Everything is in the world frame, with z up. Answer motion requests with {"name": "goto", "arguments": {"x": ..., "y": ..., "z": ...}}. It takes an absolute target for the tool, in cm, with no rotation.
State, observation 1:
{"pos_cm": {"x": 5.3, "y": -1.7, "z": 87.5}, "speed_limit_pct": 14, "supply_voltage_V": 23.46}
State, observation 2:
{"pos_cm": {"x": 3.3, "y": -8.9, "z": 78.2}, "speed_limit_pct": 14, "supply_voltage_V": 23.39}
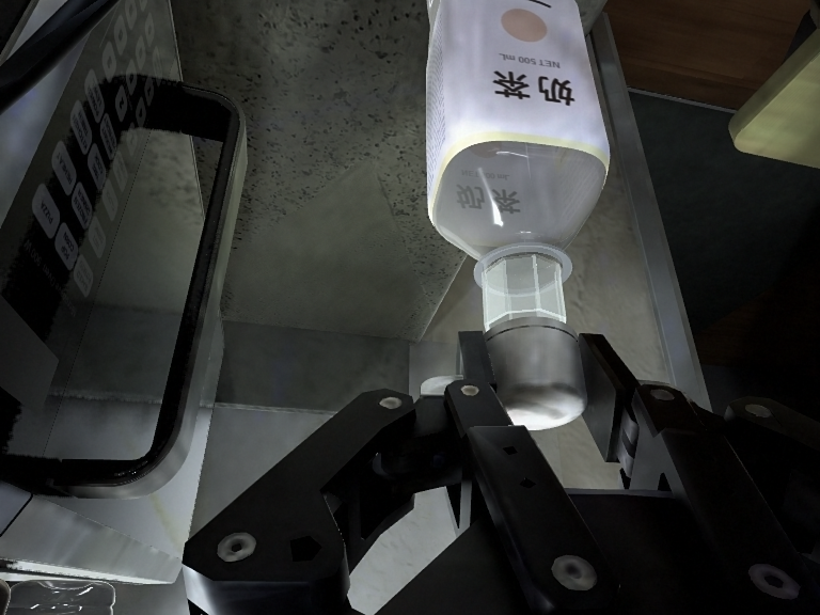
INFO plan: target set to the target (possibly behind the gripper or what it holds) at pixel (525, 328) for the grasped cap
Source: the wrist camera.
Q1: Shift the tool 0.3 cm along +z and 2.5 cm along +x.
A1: {"name": "goto", "arguments": {"x": 5.8, "y": -8.9, "z": 78.5}}
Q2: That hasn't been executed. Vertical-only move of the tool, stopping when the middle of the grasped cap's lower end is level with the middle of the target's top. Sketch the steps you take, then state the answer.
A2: Now at {"x": 3.3, "y": -8.9, "z": 78.2}
Move by {"x": 0.0, "y": 0.0, "z": -0.4}
x: 3.3 + 0.0 = 3.3
y: -8.9 + 0.0 = -8.9
z: 78.2 - 0.4 = 77.8
So: {"name": "goto", "arguments": {"x": 3.3, "y": -8.9, "z": 77.8}}
